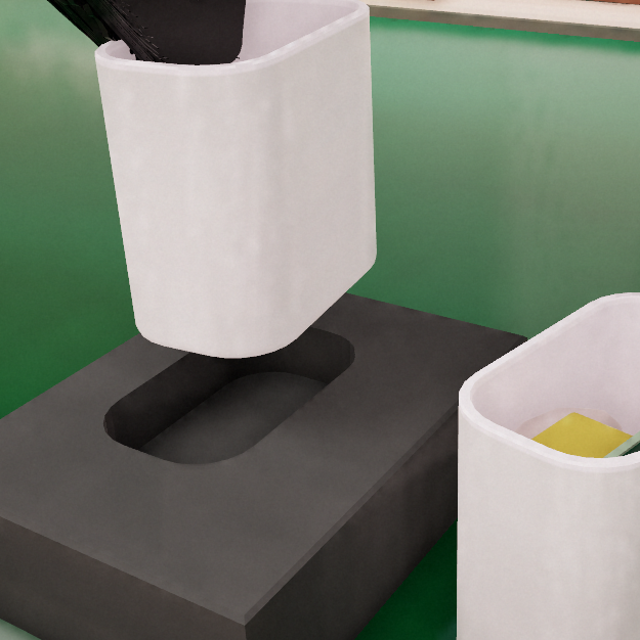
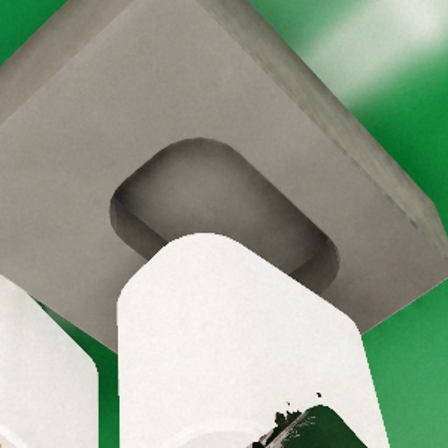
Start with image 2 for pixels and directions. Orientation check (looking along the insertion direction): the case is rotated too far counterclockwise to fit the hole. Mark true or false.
True
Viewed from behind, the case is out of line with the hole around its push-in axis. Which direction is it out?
Counterclockwise
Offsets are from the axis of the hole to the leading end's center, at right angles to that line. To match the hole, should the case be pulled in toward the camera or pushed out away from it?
Pulled in
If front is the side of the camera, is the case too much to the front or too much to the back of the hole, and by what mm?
Too much to the back, 6.2 mm.
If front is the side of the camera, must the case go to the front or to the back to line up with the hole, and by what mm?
To the front, 6.2 mm.
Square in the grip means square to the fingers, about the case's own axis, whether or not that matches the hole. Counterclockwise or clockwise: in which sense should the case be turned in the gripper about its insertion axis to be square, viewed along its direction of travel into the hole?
Clockwise
